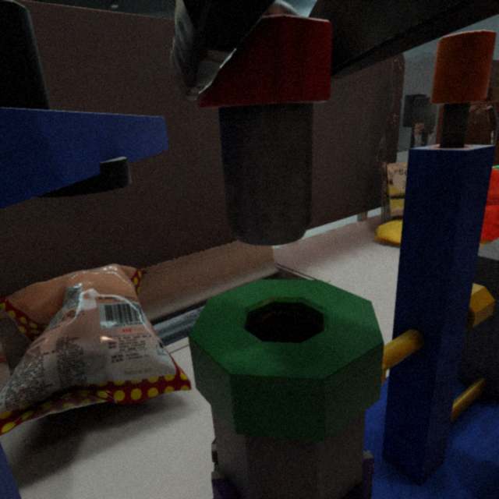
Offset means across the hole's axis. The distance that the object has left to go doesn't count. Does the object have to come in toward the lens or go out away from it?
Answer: out
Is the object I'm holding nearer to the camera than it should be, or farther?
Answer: It's nearer than it should be.
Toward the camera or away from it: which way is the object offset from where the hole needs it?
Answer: Toward
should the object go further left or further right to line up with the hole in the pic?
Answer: further right
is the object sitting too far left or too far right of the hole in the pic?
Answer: too far left
